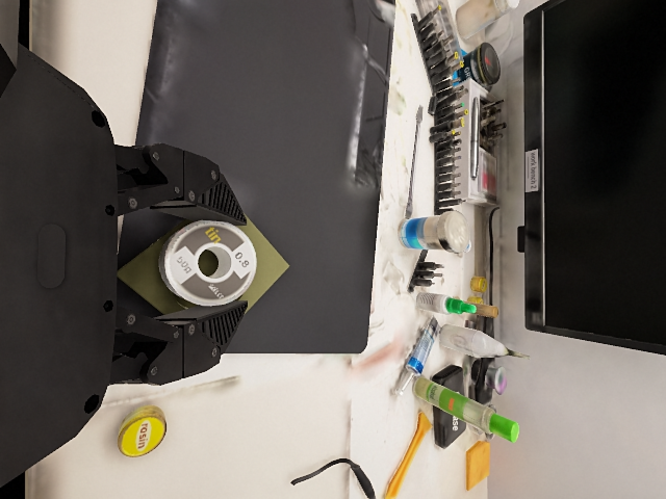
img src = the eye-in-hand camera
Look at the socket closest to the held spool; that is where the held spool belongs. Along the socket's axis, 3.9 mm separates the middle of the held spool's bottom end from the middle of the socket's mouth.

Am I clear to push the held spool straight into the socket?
No. Tilt the held spool's tail end 2° left, pivoting on its leading end. Shift the held spool 6 mm right and 10 mm down in the image. Then push it straight in.
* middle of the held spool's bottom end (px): (203, 263)
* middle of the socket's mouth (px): (211, 276)
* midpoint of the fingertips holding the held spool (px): (231, 263)
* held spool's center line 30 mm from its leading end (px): (215, 263)
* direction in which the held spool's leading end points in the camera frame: [-0.62, 0.03, 0.79]
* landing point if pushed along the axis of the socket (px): (202, 262)
